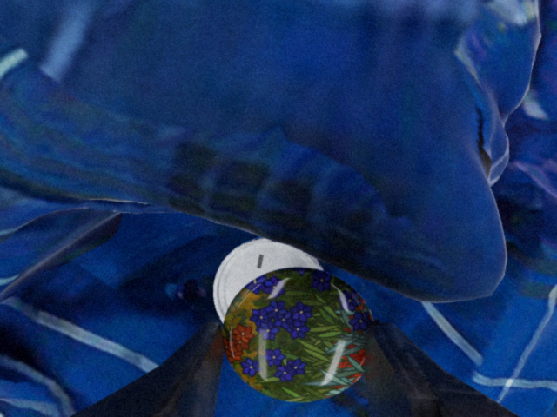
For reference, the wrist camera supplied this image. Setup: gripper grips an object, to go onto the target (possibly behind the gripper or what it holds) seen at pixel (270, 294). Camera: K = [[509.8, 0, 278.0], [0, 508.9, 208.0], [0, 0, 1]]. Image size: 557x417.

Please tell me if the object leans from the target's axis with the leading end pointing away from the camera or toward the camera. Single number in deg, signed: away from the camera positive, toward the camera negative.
-10
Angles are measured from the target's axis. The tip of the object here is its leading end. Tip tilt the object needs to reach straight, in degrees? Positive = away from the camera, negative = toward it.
+10°
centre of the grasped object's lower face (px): (298, 335)
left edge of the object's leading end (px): (223, 326)
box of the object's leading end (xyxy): [223, 266, 375, 397]
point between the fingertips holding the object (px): (298, 317)
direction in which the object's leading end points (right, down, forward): [0.04, -0.32, 0.95]
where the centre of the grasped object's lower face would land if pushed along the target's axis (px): (299, 294)
